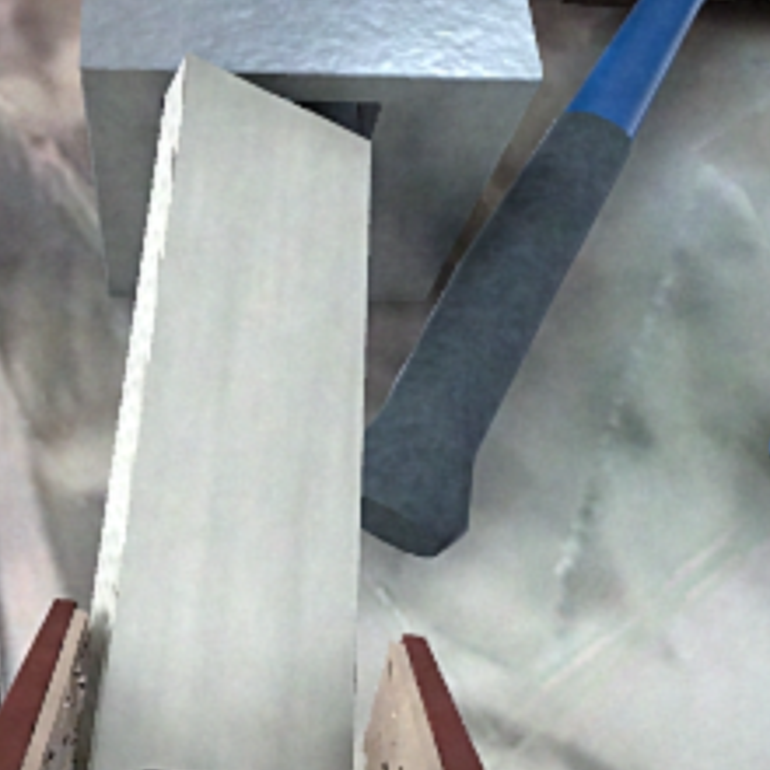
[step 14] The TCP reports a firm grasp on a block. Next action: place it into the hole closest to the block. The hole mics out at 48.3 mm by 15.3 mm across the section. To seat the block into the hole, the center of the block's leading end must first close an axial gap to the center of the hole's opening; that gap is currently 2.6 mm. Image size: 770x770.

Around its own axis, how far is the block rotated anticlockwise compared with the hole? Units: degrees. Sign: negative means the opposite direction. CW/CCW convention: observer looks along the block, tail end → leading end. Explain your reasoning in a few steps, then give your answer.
Across its leading end, its midline runs from (176, 73) to (356, 158)
Matched to the hole, that would run from (168, 106) to (373, 129)
So it's rolled about 22° clockwise
So: -22

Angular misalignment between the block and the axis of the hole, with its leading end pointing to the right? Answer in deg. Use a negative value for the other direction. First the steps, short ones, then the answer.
Leading end at (270, 118)
50 mm back along its center line: (254, 313)
If it were straight, that would be at (281, 315)
The difference has a component of 26.9 px to the left
At about 5.12 px/mm, that's 26.9 / 5.12 = 5.3 mm
Its tail end leans asin(5.3 / 50) = 6° that way, so its leading end points to the right
So: 6

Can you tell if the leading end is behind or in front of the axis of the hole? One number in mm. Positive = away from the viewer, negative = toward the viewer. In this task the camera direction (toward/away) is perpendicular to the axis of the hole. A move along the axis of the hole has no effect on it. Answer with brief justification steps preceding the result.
Leading end at (270, 118), hole at (267, 128)
Gap along the axis ≈ 2.6 mm
Pushed straight in, it lands at (270, 109)
Its miss has a component of 19.1 px toward the viewer
Scale that way ≈ 3.7 px/mm
Offset = 19.1 / 3.7 = 5.2 mm
So: -5.2

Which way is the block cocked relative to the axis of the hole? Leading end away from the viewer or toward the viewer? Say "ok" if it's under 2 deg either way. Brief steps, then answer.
Leading end at (270, 118)
50 mm back along its center line: (254, 313)
If it were straight, that would be at (281, 315)
The difference has a component of 2.8 px toward the viewer
At about 2.94 px/mm, that's 2.8 / 2.94 = 1.0 mm
Its tail end leans asin(1.0 / 50) = 1° that way, so its leading end points away from the viewer
So: ok

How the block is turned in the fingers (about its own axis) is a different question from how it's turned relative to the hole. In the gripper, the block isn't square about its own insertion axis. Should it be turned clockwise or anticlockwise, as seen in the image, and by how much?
anticlockwise, 23°

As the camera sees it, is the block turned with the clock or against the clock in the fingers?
with

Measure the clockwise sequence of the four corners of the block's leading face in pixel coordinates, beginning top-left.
(187, 49), (372, 140), (341, 176), (165, 94)

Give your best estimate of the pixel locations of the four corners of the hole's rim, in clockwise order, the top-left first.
(159, 96), (382, 102), (364, 157), (160, 152)

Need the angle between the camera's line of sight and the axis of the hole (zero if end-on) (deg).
44 deg
